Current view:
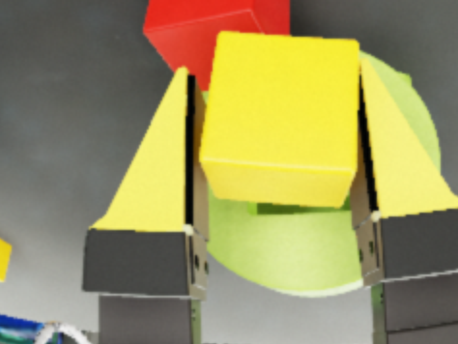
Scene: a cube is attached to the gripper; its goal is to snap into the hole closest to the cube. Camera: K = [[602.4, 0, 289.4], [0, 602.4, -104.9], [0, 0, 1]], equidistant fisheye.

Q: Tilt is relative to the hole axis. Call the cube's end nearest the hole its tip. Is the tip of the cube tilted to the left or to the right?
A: The tip is tilted to the left.
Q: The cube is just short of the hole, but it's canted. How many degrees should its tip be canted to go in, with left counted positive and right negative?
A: -7°
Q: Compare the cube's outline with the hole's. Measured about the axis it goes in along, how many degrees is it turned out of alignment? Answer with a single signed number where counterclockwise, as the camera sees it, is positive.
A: -6 degrees
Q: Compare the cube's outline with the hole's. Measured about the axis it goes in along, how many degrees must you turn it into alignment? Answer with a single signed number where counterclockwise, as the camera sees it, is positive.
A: +6 degrees
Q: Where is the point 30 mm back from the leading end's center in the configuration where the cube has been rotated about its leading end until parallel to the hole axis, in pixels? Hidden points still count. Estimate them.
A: (266, 103)
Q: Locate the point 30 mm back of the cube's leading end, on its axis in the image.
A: (282, 98)
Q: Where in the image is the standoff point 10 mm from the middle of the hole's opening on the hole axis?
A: (301, 148)
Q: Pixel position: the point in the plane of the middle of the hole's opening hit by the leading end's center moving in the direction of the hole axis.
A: (290, 164)
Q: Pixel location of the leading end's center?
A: (283, 146)
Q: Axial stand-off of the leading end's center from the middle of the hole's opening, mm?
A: 17 mm
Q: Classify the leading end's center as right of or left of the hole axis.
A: left
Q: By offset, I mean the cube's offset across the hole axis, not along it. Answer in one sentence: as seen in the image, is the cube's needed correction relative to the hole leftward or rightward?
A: Its needed correction is rightward.
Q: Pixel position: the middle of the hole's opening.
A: (304, 158)
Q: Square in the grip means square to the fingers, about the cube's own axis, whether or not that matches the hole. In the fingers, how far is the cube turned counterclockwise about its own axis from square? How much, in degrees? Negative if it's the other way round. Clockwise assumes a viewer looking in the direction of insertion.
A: -6
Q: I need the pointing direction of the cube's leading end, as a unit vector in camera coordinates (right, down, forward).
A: [-0.01, 0.68, 0.74]
